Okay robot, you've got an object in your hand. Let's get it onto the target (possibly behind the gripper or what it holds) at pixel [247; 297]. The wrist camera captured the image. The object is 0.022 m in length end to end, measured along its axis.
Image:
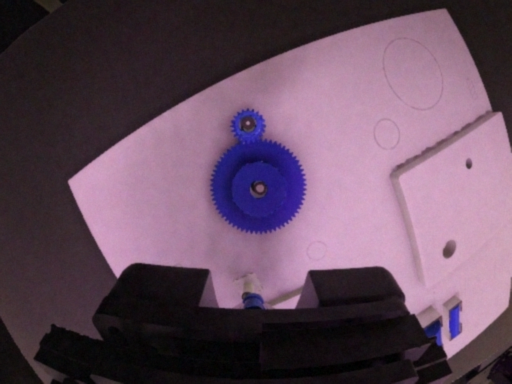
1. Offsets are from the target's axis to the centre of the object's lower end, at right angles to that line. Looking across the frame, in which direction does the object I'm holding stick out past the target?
To the right.
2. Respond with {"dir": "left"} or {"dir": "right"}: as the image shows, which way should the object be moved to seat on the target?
{"dir": "left"}
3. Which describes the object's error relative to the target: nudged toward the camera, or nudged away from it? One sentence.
It's nudged away from the camera.
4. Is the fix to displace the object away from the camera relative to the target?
No
